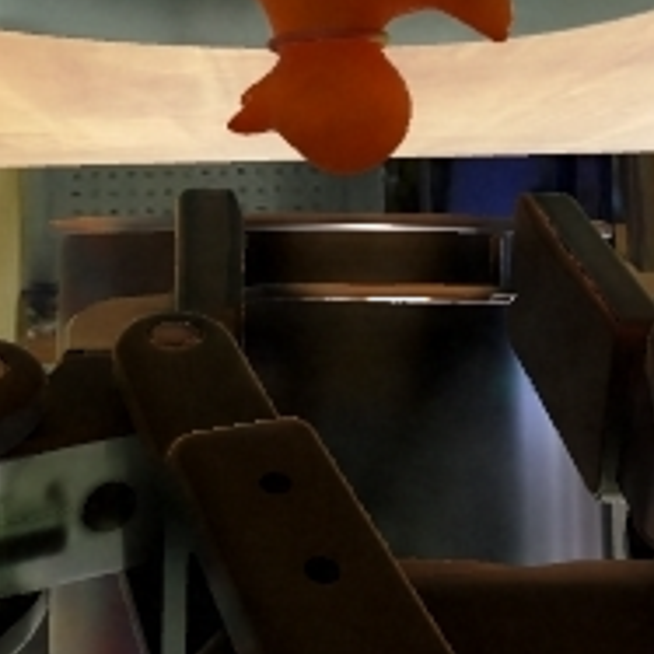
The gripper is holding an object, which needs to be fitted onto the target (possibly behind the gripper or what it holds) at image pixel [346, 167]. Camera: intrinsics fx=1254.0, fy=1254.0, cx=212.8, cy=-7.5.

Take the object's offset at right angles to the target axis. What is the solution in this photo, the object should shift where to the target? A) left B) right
B
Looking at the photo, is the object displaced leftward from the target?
Yes
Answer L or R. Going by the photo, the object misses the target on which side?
L
